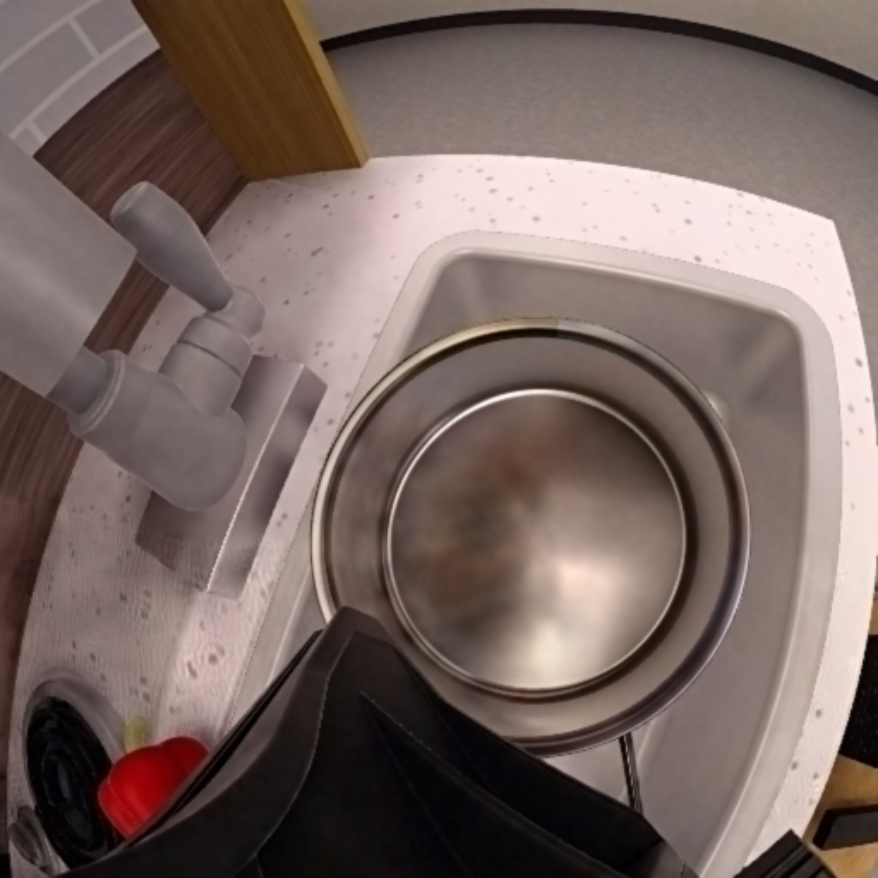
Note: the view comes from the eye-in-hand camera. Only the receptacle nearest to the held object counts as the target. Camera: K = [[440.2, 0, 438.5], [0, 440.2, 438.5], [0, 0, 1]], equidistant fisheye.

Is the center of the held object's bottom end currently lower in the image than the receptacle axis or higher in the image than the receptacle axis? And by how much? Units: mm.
higher, 6.0 mm
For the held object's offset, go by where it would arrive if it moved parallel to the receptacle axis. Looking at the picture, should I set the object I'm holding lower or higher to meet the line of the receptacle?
lower
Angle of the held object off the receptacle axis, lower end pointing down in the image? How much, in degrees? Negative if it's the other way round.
-4
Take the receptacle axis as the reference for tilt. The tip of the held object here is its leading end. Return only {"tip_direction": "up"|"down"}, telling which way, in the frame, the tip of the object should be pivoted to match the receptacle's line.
{"tip_direction": "down"}
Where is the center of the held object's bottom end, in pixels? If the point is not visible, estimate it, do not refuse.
(532, 538)
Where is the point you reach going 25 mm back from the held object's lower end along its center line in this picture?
(518, 528)
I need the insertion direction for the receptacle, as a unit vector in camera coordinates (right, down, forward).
[0.23, 0.38, 0.89]
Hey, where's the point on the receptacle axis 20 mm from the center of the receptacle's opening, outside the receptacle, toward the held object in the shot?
(569, 557)
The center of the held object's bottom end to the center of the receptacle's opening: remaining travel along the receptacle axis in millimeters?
Unclear when looking along the axis: roughly 14 to 28 mm. A side view would help.
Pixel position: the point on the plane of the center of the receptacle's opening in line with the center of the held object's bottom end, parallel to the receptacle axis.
(534, 548)
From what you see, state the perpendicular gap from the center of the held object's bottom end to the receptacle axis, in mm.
11.1 mm
